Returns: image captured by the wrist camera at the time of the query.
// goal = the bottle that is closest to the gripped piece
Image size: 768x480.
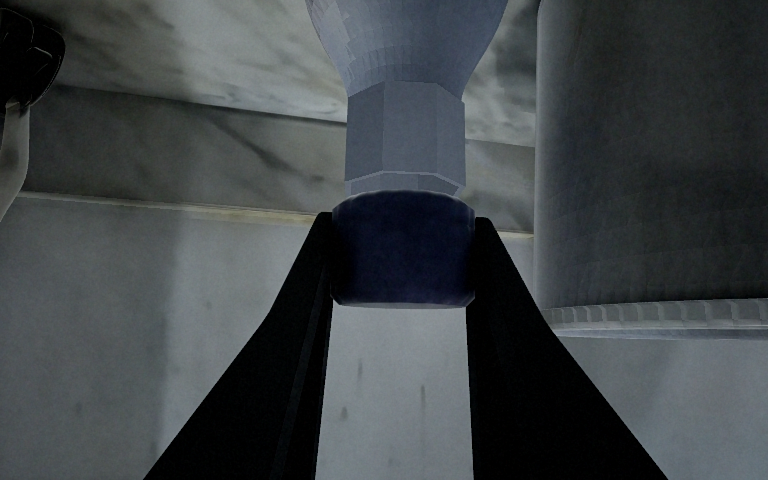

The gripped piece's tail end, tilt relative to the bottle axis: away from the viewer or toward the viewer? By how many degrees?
1 degree away
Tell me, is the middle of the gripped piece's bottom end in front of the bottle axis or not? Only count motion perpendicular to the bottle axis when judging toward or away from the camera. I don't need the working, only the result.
No
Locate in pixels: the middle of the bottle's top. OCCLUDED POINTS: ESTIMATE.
(403, 192)
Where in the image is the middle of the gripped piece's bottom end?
(403, 207)
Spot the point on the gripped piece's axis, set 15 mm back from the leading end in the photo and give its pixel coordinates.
(402, 268)
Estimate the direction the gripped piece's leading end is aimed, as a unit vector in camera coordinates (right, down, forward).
[0.02, -0.98, 0.19]
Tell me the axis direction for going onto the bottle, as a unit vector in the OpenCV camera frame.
[0.03, -0.98, 0.21]
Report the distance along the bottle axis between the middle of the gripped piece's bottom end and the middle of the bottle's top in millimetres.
2.5 mm
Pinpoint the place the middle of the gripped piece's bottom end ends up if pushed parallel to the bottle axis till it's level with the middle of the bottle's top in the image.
(403, 197)
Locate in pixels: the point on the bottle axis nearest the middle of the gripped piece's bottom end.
(402, 202)
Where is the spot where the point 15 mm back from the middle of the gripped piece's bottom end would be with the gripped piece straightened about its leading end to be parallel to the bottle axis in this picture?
(402, 267)
